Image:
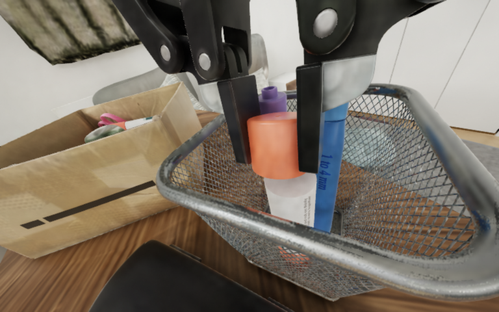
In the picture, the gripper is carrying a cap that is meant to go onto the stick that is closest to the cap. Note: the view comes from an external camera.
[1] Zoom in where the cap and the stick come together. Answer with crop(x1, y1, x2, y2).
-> crop(220, 90, 340, 210)
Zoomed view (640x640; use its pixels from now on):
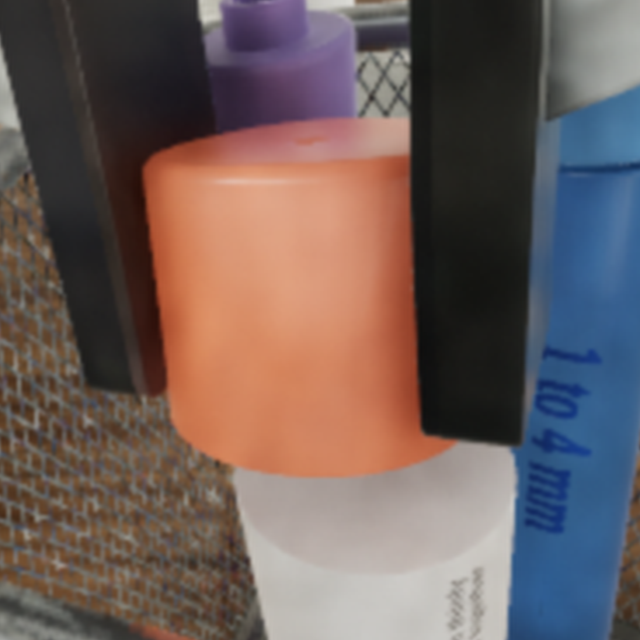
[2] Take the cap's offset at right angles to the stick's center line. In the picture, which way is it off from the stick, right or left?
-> left
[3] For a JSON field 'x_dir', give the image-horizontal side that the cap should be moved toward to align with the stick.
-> right
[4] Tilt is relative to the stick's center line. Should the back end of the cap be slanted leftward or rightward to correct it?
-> It should be slanted leftward.
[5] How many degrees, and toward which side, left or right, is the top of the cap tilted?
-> 4 degrees, right
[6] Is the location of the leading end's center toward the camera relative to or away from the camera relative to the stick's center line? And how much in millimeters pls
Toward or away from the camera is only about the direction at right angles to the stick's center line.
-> away, 1 mm
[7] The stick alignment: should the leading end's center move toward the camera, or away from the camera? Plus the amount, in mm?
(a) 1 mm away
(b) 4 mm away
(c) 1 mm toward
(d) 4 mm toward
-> c
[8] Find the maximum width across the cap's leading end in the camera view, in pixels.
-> 307 px
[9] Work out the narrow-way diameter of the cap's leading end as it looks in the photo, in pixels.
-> 133 px
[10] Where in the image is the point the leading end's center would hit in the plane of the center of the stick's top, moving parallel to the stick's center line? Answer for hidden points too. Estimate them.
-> (325, 458)
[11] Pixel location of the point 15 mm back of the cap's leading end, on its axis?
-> (314, 248)
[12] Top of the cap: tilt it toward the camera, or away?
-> Toward
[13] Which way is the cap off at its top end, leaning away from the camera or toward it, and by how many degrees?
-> Away from the camera, 15°
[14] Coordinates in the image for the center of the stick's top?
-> (368, 464)
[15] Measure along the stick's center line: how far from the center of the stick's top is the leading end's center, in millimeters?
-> 7 mm
